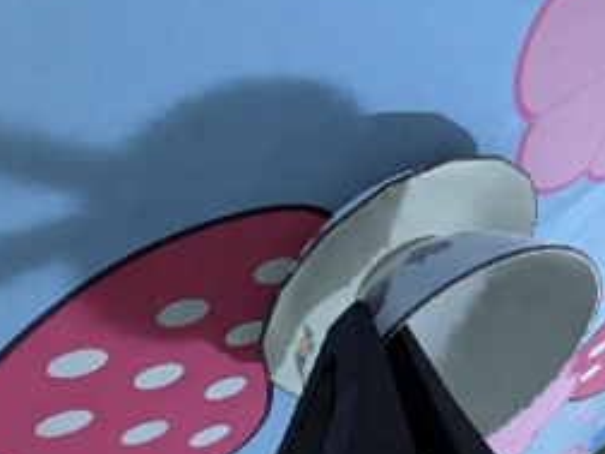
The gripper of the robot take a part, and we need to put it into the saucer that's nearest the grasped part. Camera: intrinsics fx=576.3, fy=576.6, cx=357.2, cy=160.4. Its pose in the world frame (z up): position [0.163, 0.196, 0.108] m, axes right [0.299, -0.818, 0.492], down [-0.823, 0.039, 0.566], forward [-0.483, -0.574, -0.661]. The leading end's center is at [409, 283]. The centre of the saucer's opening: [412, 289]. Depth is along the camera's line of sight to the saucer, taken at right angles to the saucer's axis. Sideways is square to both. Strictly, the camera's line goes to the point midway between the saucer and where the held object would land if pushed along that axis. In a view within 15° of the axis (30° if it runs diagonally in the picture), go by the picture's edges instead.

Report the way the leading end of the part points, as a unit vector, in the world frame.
[-0.05, -0.08, -1.00]
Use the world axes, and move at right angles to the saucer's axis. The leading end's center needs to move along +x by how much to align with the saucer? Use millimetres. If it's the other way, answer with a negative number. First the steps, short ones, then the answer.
Move right ≈ -0.5 mm, along [0.71, -0.70, 0.00]
Move to the far side ≈ 16.4 mm, along [-0.70, -0.71, 0.00]
x: -0.5 × 0.71 + 16.4 × -0.7 = -11.8 mm
So: -11.8
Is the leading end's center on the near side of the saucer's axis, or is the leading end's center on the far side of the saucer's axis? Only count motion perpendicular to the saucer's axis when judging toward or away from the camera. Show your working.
Leading end at [409, 283], saucer at [412, 289]
Gap along the axis ≈ 6.3 mm
Pushed straight in, it lands at [398, 270]
Its miss has a component of 23.8 px to the near side
Scale that way ≈ 1.45 px/mm
Offset = 23.8 / 1.45 = 16.4 mm
So: Near side
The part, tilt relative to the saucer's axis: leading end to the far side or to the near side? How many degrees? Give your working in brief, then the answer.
If it were straight, the part would be seen about 61° from end-on
It's seen about 56° from end-on
Its tail end leans 61 - 56 = 5° to the near side, so its leading end points to the far side
So: Far side, 5°
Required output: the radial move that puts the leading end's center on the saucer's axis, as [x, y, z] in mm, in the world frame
[-11.9, -11.3, 0.0]
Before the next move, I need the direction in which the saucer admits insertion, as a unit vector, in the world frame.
[0.00, 0.00, -1.00]
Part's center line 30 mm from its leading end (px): [461, 354]
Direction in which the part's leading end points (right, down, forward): [-0.44, -0.53, 0.73]
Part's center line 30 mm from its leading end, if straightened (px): [465, 355]
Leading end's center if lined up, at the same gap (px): [422, 302]
